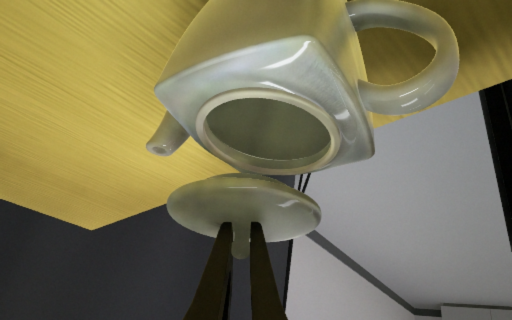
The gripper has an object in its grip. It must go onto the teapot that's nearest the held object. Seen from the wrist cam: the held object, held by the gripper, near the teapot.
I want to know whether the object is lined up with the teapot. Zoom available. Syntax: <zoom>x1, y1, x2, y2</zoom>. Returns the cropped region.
<zoom>140, 50, 390, 300</zoom>
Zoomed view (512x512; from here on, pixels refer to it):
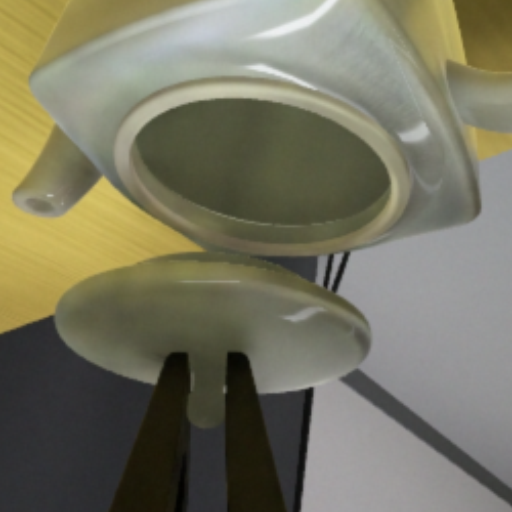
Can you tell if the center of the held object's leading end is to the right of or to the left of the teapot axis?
Left
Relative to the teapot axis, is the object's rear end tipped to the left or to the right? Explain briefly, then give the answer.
Leading end at [216, 299]
20 mm back along its center line: [207, 404]
If it were straight, that would be at [196, 403]
The difference has a component of 10.7 px to the right
At about 5.75 px/mm, that's 10.7 / 5.75 = 1.9 mm
Its rear end leans asin(1.9 / 20) = 5° that way, so its leading end points to the left
=> Right
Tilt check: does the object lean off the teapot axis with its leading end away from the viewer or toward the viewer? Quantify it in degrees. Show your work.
If it were straight, the object would be seen about 66° from end-on
It's seen about 66° from end-on
Its rear end leans 66 - 66 = 0°
=> 0°
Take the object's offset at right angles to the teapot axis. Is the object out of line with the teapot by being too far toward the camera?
No
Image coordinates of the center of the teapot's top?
[258, 186]
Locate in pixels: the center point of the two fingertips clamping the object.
[208, 365]
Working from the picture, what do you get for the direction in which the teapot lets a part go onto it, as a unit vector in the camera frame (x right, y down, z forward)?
[0.16, -0.85, 0.49]
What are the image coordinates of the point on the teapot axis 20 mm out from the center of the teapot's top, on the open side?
[238, 298]
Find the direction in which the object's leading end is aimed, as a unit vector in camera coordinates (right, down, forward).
[0.07, -0.86, 0.50]
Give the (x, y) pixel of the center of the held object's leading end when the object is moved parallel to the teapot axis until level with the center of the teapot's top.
[224, 256]
